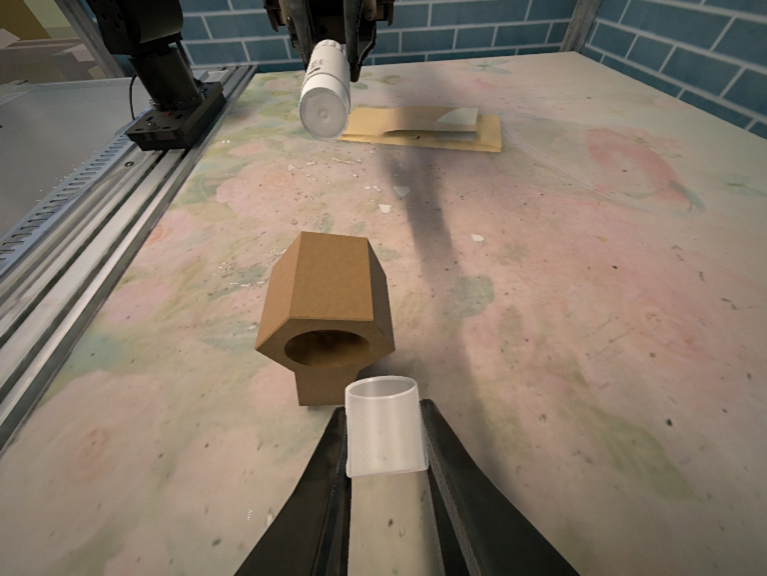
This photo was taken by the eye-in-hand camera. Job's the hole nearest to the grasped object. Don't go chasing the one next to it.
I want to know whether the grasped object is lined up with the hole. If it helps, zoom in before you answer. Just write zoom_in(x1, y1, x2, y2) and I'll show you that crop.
zoom_in(210, 280, 480, 550)
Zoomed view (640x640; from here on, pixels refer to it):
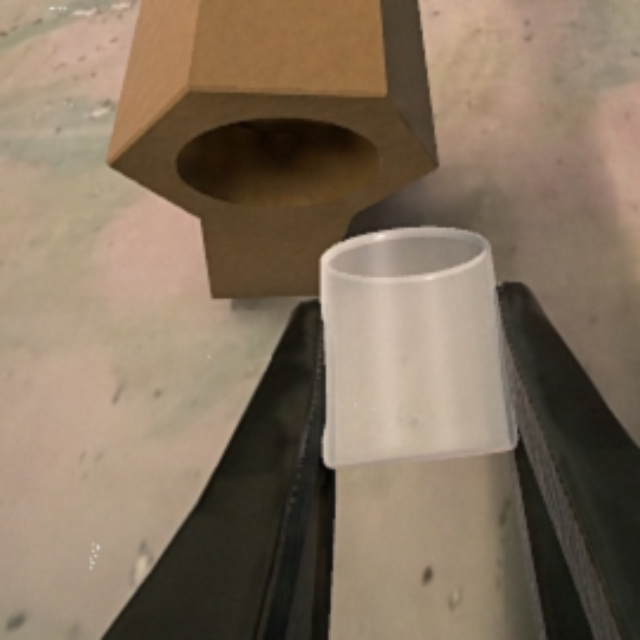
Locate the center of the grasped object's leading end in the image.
(405, 255)
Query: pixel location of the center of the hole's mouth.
(281, 167)
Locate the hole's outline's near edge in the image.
(271, 117)
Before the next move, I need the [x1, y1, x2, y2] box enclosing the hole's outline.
[175, 117, 380, 207]
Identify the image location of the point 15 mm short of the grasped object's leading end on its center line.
(414, 367)
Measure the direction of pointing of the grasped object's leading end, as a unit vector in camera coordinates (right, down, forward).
[-0.08, -0.81, 0.59]
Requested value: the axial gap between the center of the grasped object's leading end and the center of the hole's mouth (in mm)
13.2 mm
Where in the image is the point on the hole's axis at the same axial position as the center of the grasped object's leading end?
(278, 254)
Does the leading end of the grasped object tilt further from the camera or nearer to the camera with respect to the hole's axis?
nearer
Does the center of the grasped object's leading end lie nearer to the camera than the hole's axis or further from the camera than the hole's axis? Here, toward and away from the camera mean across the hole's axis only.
further
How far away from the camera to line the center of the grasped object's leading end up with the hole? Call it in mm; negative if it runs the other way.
-4.1
